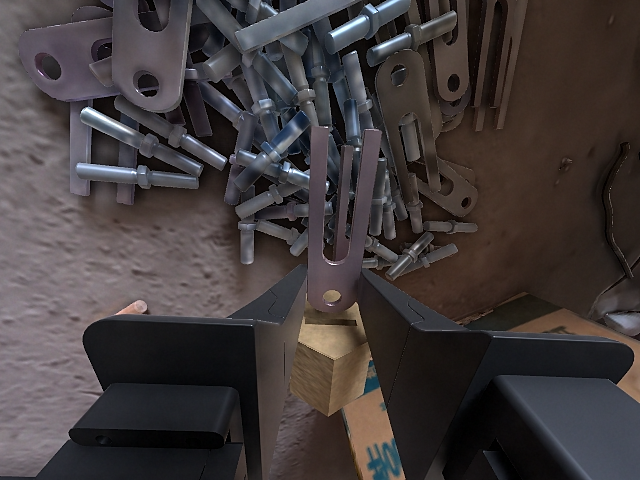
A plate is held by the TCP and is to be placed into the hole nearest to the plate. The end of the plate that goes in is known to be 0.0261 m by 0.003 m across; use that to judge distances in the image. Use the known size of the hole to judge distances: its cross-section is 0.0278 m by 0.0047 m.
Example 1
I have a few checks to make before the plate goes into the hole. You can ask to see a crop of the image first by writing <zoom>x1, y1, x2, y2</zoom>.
<zoom>190, 130, 420, 360</zoom>
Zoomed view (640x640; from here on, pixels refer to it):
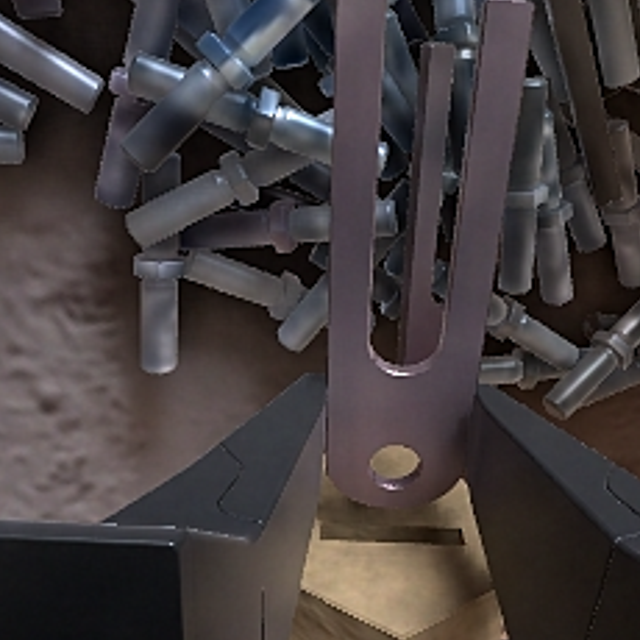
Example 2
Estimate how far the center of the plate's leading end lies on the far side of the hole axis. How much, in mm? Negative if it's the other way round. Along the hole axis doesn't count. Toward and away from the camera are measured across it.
+1.9
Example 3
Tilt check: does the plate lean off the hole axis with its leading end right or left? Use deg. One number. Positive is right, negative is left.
0
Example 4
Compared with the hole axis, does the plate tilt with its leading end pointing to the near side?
No
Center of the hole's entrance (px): (392, 534)
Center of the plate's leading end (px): (390, 503)
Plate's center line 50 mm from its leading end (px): (412, 257)
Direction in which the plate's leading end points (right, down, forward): [-0.05, 0.91, 0.40]
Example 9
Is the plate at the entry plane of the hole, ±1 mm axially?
No
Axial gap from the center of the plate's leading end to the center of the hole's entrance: 5.4 mm
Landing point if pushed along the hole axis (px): (388, 526)
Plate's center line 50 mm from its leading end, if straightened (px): (414, 251)
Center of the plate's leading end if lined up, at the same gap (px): (394, 510)
